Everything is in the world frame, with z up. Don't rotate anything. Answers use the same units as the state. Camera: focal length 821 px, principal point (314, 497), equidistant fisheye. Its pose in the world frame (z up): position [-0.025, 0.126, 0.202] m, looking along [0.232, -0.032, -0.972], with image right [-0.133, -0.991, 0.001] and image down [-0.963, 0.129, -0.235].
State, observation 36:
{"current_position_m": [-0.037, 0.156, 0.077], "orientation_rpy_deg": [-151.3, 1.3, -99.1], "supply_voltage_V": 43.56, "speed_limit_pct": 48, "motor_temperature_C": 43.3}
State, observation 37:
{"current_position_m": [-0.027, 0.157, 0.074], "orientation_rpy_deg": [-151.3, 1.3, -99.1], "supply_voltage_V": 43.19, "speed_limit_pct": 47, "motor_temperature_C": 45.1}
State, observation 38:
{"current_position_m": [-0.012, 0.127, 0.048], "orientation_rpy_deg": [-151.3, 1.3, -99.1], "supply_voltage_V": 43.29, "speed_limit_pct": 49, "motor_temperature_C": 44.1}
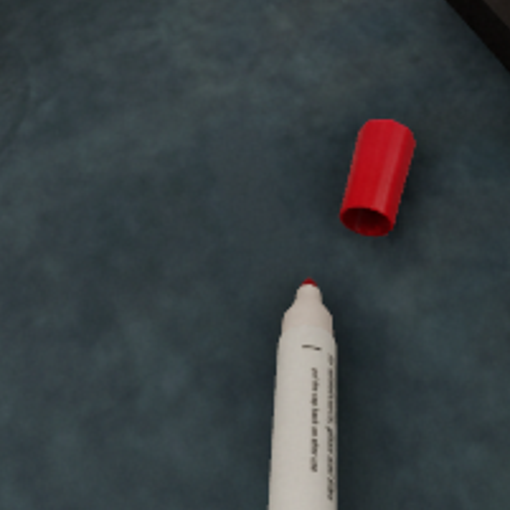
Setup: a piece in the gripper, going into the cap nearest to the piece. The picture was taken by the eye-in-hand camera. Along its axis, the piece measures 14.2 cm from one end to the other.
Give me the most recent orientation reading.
[-151.3, 1.3, -99.1]
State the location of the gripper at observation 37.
[-0.027, 0.157, 0.074]
